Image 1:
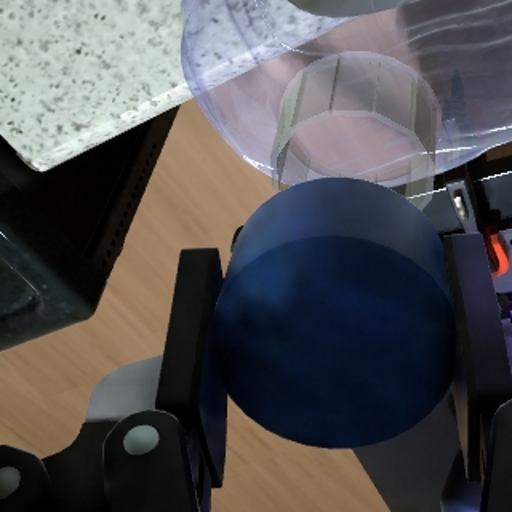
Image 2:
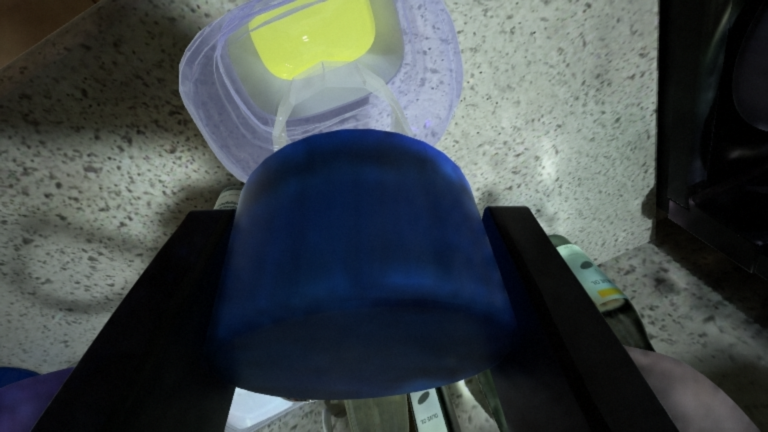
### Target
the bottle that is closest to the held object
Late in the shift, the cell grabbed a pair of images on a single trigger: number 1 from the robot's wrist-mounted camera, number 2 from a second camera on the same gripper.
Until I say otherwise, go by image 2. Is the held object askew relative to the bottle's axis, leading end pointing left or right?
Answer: Right
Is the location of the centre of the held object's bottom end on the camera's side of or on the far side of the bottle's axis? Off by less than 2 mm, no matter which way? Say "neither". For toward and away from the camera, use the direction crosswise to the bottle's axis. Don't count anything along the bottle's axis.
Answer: neither
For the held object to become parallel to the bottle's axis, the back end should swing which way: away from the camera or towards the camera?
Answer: Towards
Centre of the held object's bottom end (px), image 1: (338, 274)
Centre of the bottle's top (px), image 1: (351, 177)
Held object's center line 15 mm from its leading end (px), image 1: (336, 315)
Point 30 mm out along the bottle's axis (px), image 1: (337, 275)
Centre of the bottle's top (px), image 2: (345, 153)
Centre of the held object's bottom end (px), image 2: (358, 217)
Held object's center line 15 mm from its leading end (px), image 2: (362, 291)
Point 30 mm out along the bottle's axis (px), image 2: (359, 220)
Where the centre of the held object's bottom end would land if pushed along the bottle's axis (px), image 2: (345, 152)
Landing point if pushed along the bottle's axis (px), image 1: (351, 178)
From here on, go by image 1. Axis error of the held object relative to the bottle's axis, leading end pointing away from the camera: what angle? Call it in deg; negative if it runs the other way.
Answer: 17
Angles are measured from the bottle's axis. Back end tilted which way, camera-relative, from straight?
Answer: Toward the camera.
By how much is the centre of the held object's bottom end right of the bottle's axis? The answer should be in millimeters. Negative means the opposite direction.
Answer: 0
